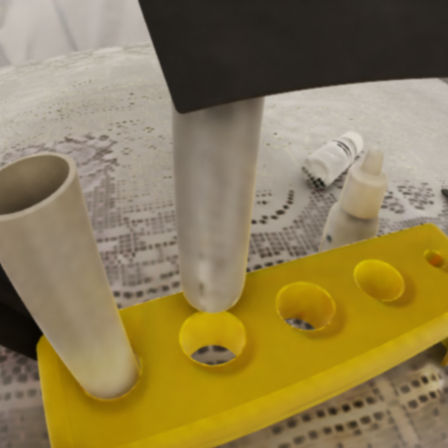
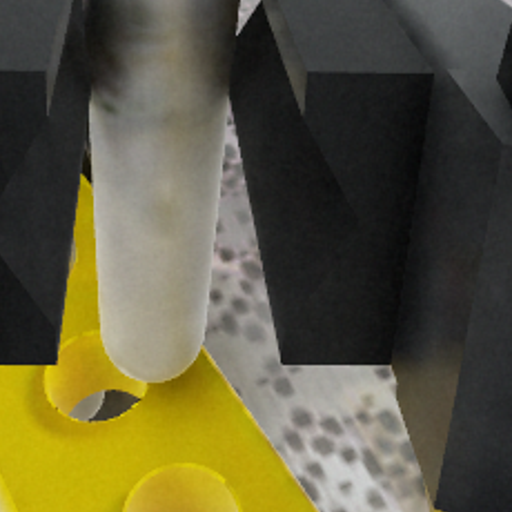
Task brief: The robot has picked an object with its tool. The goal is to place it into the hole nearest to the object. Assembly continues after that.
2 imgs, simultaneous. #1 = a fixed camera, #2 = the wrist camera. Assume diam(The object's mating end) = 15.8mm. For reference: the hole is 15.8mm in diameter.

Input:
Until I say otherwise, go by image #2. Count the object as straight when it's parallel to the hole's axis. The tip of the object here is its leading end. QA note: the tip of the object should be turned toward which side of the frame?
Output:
Right
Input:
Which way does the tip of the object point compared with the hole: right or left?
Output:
Left
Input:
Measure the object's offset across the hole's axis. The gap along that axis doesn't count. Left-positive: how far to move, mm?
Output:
9.1 mm
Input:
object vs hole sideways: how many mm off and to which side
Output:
9.1 mm, right
